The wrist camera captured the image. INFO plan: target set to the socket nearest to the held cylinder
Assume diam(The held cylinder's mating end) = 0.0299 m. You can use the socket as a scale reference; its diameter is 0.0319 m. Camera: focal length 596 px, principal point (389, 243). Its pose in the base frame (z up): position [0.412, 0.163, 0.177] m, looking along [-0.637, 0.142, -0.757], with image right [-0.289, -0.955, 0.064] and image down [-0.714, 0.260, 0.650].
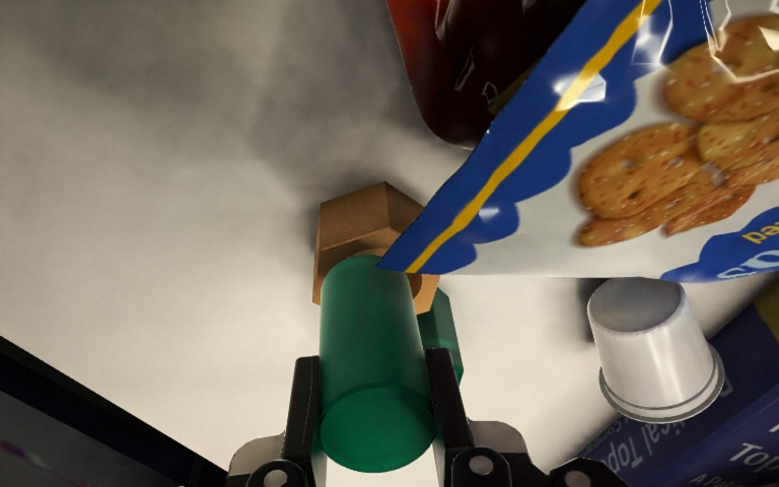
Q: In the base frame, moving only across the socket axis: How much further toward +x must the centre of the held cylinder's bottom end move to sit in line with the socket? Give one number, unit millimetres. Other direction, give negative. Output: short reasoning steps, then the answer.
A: Move to the right ≈ 4.2 mm, along [-0.27, -0.96, 0.00]
Move away from the viewer ≈ 6.9 mm, along [-0.96, 0.27, 0.00]
x: 4.2 × -0.27 + 6.9 × -0.96 = -7.8 mm
Answer: -7.8
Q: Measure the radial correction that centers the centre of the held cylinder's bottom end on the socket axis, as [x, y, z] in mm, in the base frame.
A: [-7.8, -2.2, 0.0]
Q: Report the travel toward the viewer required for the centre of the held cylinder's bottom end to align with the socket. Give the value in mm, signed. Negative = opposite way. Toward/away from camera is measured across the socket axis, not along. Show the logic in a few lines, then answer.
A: Leading end at (365, 292), socket at (377, 282)
Gap along the axis ≈ 11.3 mm
Pushed straight in, it lands at (364, 269)
Its miss has a component of 14.3 px toward the viewer
Scale that way ≈ 2.07 px/mm
Offset = 14.3 / 2.07 = 6.9 mm
Answer: -6.9
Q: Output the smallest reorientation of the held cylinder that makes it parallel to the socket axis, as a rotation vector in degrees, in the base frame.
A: [-4, -12, 0]
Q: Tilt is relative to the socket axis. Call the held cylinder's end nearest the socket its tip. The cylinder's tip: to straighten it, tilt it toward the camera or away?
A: Toward, by 13°.
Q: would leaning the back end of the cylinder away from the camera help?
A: yes
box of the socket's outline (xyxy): [332, 248, 422, 313]
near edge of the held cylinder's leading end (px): (363, 253)
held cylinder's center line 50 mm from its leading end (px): (372, 396)
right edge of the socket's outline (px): (422, 280)
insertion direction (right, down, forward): [-0.06, -0.65, 0.76]
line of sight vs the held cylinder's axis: 32 deg
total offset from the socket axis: 8.1 mm
